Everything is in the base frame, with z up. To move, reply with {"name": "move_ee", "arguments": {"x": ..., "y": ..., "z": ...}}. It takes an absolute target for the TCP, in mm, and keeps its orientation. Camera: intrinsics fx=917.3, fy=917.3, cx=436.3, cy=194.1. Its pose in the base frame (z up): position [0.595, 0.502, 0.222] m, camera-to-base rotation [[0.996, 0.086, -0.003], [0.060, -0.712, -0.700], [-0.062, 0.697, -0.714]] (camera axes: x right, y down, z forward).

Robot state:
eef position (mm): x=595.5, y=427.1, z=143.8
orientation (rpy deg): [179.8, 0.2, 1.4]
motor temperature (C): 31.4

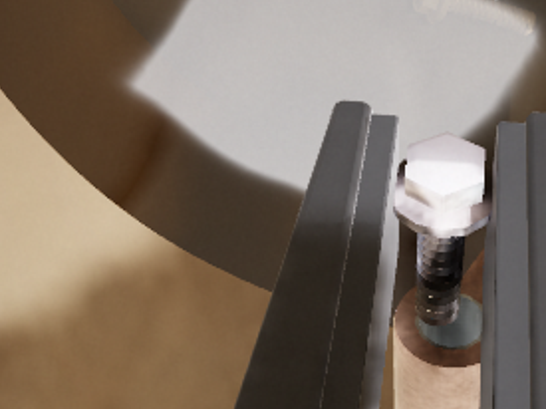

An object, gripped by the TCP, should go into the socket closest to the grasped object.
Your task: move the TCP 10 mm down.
{"name": "move_ee", "arguments": {"x": 595.5, "y": 427.1, "z": 133.8}}

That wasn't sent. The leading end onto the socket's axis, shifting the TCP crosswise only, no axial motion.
{"name": "move_ee", "arguments": {"x": 597.5, "y": 427.2, "z": 143.2}}
